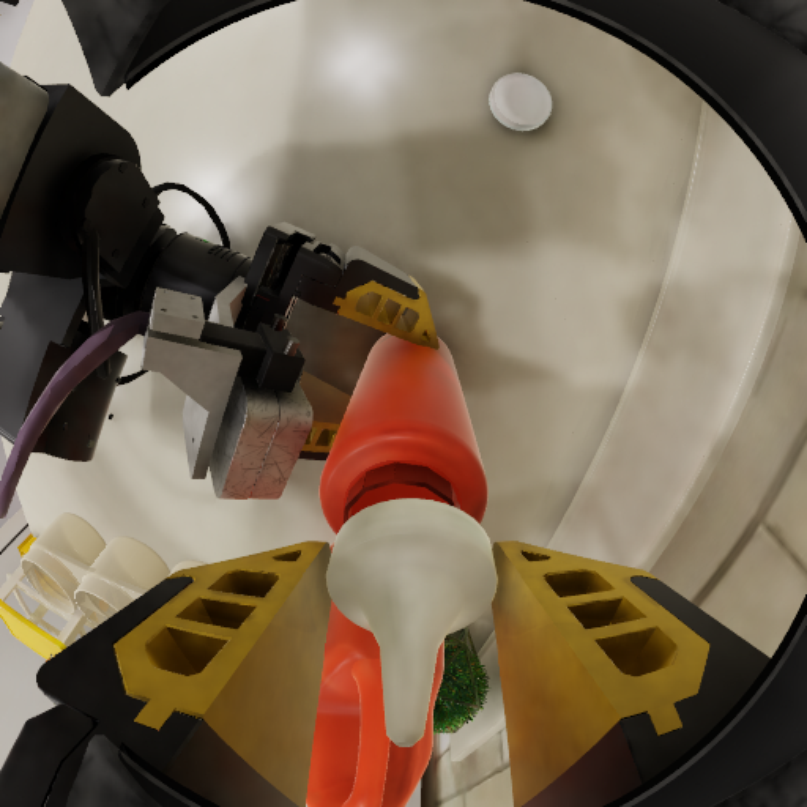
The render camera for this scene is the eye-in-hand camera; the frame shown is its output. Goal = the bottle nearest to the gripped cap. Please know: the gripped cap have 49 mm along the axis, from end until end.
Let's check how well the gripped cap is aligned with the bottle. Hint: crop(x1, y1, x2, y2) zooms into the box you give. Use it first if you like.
crop(250, 370, 640, 760)
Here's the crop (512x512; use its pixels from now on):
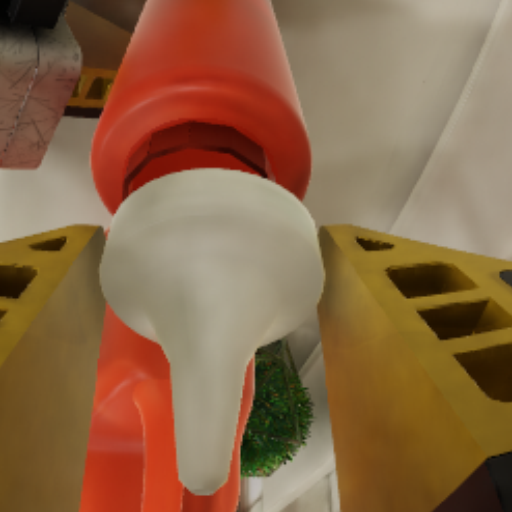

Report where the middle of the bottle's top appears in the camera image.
(198, 208)

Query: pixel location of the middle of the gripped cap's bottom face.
(212, 247)

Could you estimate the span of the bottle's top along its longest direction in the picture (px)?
156 px

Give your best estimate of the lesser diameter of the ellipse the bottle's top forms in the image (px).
117 px

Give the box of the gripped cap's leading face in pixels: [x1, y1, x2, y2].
[110, 163, 316, 311]

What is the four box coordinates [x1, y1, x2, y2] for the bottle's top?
[120, 144, 276, 261]

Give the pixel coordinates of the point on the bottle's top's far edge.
(197, 262)

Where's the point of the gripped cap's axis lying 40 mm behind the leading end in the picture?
(204, 433)

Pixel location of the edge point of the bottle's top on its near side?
(199, 143)

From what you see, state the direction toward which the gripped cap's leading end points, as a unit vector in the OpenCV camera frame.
[0.04, -0.38, 0.92]

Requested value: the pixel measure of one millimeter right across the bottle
4.6

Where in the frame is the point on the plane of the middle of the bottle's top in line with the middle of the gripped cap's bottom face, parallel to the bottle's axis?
(213, 199)

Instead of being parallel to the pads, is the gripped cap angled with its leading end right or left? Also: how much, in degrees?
Right, 2°

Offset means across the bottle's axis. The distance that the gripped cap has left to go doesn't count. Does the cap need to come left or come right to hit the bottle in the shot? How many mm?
Left, 3.2 mm

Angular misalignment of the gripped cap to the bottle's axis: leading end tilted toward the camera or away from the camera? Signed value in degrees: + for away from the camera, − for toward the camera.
1
